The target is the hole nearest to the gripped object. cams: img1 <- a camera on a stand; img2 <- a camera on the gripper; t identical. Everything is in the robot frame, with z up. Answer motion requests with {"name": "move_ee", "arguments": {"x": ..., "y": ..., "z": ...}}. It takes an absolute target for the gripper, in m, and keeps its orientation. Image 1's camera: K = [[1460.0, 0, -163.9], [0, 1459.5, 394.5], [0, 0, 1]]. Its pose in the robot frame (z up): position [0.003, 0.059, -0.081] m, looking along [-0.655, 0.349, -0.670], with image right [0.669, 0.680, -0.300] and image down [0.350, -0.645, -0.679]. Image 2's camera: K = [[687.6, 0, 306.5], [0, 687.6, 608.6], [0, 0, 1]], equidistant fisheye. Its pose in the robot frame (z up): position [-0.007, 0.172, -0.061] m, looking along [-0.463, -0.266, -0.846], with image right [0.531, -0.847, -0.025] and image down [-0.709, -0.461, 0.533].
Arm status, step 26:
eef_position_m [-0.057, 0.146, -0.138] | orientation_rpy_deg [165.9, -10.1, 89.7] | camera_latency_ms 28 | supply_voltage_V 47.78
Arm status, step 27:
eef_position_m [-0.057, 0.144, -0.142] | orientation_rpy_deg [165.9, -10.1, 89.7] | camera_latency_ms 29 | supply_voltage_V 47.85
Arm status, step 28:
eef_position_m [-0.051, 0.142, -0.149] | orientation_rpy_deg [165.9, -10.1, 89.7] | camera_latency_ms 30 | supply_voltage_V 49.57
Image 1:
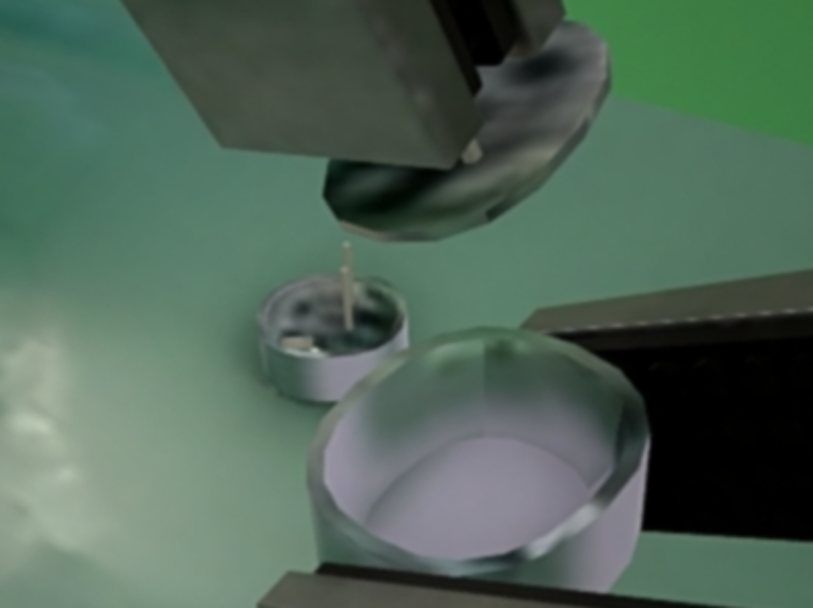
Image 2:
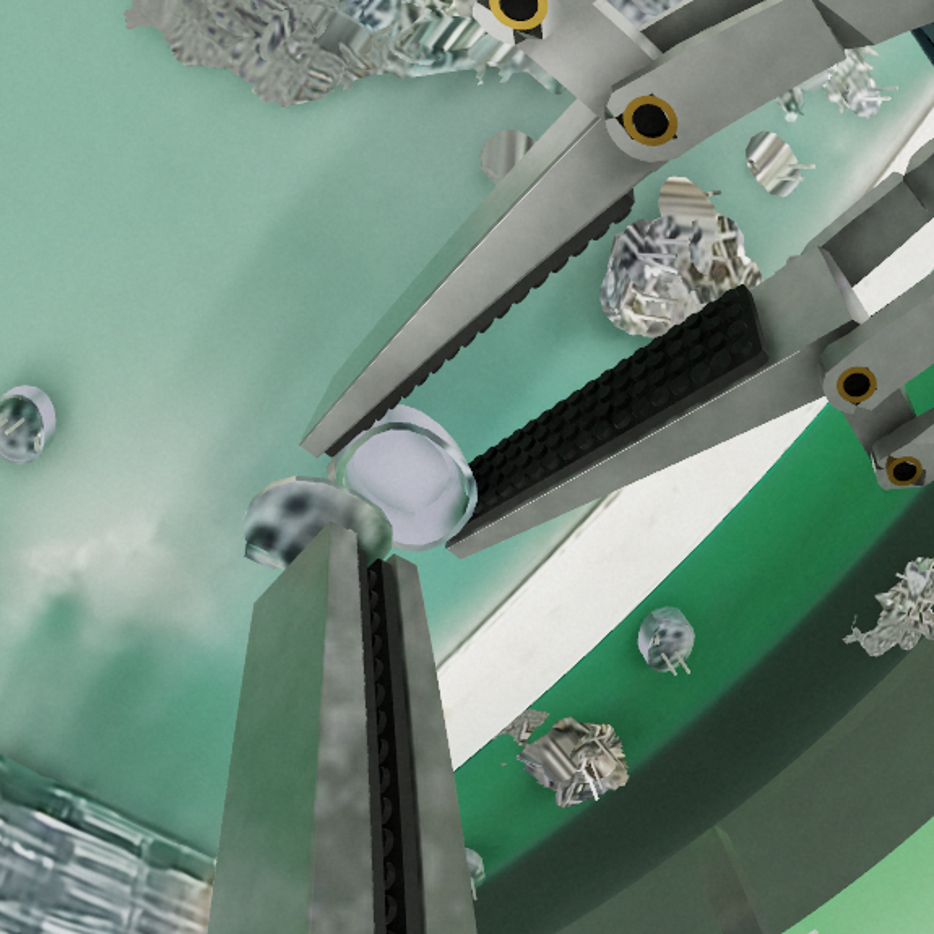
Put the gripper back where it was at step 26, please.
{"name": "move_ee", "arguments": {"x": -0.057, "y": 0.146, "z": -0.138}}
